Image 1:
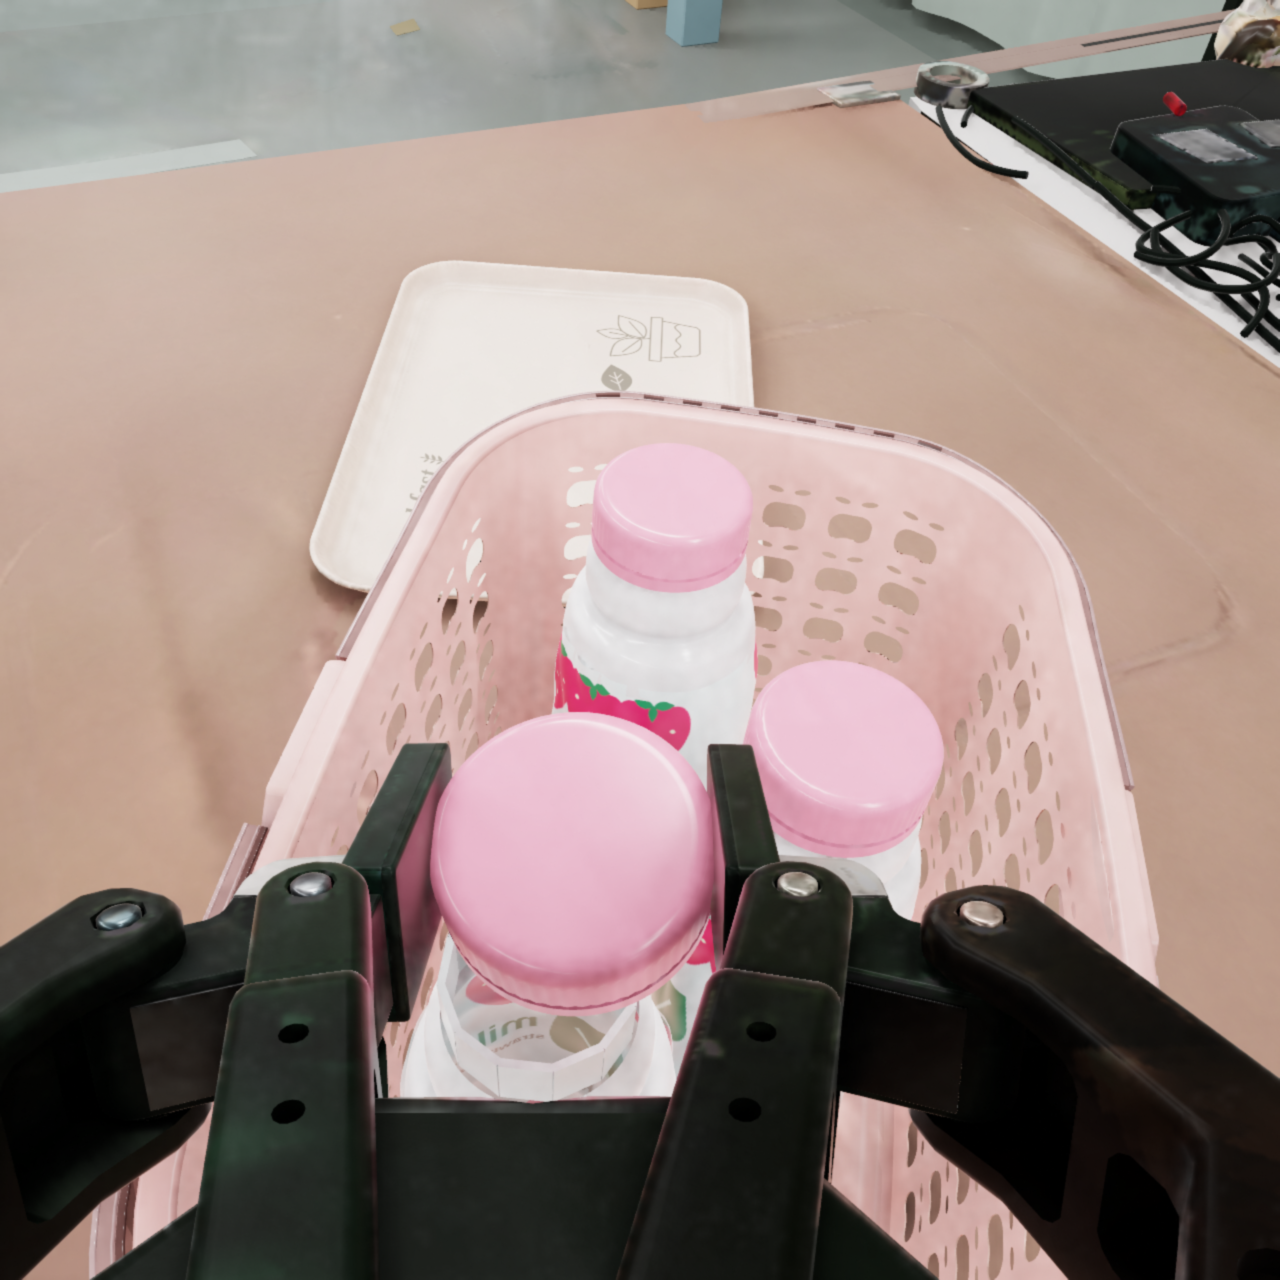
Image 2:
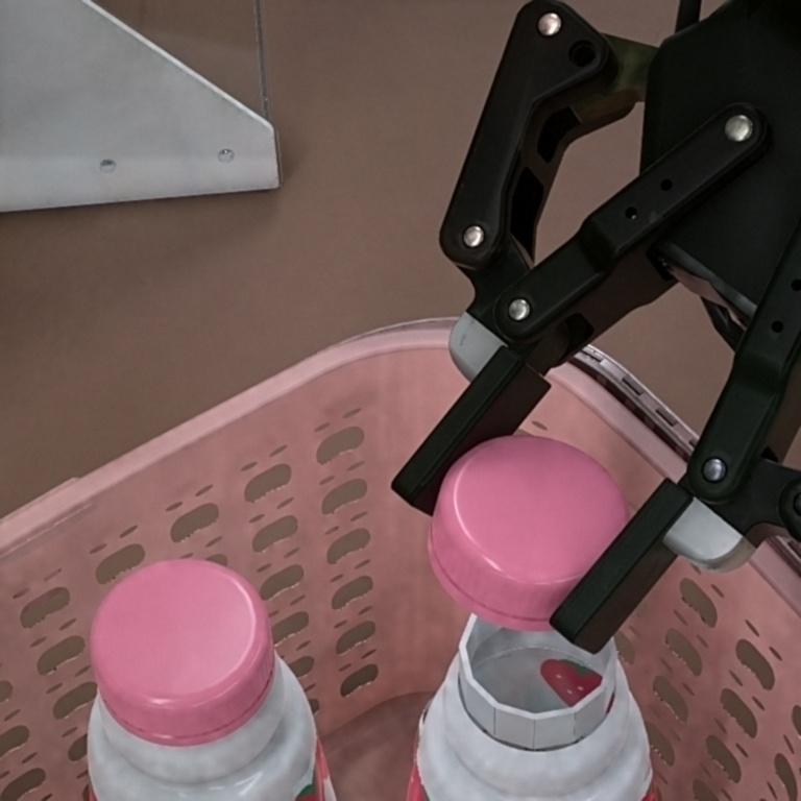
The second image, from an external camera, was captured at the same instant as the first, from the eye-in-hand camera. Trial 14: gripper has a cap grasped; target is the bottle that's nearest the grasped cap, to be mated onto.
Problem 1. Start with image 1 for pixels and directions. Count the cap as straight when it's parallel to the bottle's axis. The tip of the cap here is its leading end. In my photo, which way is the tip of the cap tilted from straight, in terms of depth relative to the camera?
Away from the camera
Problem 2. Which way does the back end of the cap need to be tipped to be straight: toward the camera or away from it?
The back end needs to be tipped away from the camera.
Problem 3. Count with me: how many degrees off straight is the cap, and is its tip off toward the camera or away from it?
10 degrees, away from the camera.
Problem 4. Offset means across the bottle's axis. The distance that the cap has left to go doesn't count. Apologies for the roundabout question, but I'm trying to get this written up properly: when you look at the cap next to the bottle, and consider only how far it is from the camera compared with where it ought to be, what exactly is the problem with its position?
It's too close to the camera
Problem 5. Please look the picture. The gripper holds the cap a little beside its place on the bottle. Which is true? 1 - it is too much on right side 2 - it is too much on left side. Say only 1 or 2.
1
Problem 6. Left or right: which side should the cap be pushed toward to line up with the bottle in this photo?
left
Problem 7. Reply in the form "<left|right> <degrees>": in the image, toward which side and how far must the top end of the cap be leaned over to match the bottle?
right 4
